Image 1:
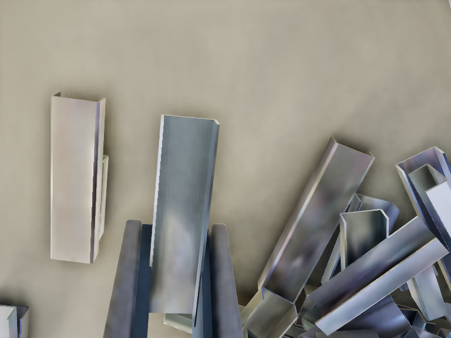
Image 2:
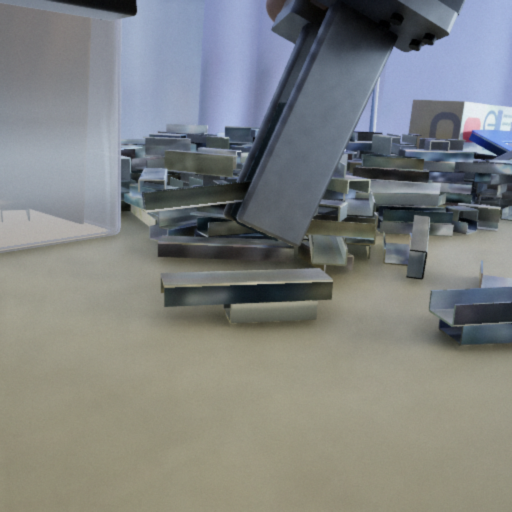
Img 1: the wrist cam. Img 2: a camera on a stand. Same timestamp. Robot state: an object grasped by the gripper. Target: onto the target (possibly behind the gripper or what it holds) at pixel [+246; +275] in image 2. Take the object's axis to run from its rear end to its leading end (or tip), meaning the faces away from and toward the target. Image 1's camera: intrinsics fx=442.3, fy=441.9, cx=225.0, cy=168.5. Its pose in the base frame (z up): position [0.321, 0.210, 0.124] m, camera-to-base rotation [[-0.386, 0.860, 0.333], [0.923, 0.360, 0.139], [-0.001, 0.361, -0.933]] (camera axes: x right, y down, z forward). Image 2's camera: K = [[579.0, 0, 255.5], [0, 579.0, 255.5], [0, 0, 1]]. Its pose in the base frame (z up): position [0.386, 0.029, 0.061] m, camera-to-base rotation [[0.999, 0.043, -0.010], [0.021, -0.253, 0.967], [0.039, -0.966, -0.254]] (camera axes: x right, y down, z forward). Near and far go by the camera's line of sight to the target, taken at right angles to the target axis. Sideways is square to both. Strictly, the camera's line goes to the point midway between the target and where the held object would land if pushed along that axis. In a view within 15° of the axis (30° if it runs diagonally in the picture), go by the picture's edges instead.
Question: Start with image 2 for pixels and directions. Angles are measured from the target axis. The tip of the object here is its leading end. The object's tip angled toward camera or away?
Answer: toward
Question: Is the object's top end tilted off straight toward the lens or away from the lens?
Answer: Away from the lens, 5.7 degrees.
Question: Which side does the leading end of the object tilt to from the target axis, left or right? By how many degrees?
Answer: Right, 7.6 degrees
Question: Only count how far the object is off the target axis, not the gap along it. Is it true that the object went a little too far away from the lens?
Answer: Yes
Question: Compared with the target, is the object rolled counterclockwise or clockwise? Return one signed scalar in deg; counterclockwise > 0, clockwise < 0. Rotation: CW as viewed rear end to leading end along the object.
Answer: 1.0
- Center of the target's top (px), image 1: [72, 186]
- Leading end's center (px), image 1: [179, 220]
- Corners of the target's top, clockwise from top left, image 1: [48, 94], [100, 102], [93, 264], [49, 259]
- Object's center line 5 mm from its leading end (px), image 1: [179, 228]
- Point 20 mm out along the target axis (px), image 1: [45, 220]
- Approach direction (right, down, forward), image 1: [0.00, -0.36, 0.93]
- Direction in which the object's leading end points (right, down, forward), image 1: [-0.14, -0.27, 0.95]
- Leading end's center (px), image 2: [221, 202]
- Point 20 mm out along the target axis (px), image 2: [249, 207]
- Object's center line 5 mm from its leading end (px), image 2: [219, 187]
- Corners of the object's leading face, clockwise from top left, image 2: [143, 210], [288, 194], [299, 195], [146, 212]
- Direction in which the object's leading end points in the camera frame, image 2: [0.10, 0.98, 0.16]
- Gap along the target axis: 1.6 cm
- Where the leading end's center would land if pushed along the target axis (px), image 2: [220, 250]
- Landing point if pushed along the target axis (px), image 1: [184, 192]
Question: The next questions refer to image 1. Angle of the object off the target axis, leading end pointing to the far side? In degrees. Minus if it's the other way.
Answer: 8.4
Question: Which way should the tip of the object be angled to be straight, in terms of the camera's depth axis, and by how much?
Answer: Toward the camera, 8.4°
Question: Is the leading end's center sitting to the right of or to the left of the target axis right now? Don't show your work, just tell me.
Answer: Right
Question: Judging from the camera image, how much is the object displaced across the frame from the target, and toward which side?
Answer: 28 mm toward the right
